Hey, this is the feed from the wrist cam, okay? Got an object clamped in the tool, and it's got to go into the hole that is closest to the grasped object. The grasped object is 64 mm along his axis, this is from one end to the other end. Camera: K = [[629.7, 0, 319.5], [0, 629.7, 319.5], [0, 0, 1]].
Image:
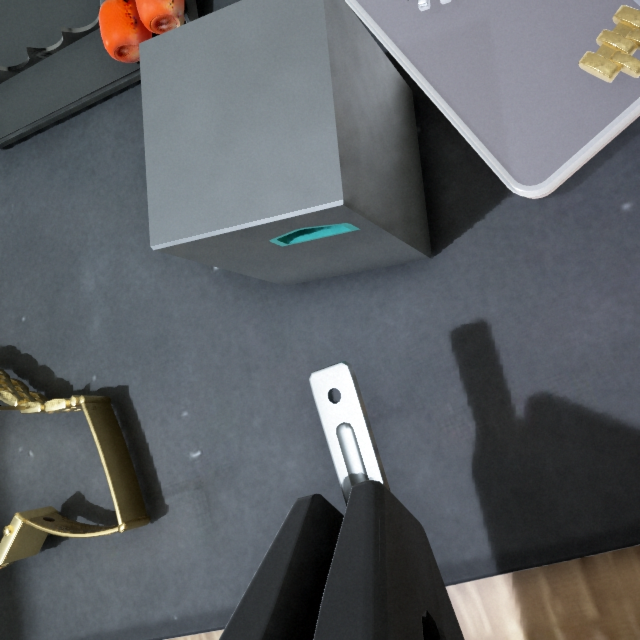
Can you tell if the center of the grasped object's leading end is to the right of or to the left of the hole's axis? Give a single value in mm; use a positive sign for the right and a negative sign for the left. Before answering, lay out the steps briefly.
Leading end at (327, 366), hole at (310, 233)
Gap along the axis ≈ 19.9 mm
Pushed straight in, it lands at (315, 229)
Its miss has a component of 5.1 px to the right
Scale that way ≈ 6.83 px/mm
Offset = 5.1 / 6.83 = 0.7 mm
Answer: 0.7
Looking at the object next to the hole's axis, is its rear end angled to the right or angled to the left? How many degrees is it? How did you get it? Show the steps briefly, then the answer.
Leading end at (327, 366)
10 mm back along its center line: (348, 435)
If it were straight, that would be at (334, 438)
The difference has a component of 14.3 px to the right
At about 7.24 px/mm, that's 14.3 / 7.24 = 2.0 mm
Its rear end leans asin(2.0 / 10) = 12° that way, so its leading end points to the left
Answer: right, 12°
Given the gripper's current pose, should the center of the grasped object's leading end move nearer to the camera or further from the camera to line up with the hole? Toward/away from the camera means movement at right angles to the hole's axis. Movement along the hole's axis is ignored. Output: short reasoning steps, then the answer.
Leading end at (327, 366), hole at (310, 233)
Gap along the axis ≈ 19.9 mm
Pushed straight in, it lands at (315, 229)
Its miss has a component of 3.5 px nearer to the camera
Scale that way ≈ 1.88 px/mm
Offset = 3.5 / 1.88 = 1.9 mm
Answer: further
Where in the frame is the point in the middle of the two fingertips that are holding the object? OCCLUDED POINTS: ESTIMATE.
(359, 508)
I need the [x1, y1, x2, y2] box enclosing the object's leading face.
[306, 359, 350, 373]
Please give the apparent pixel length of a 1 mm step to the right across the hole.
6.8
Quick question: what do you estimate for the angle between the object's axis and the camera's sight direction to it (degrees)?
85°
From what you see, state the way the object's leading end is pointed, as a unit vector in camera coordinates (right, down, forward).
[-0.29, -0.95, 0.16]
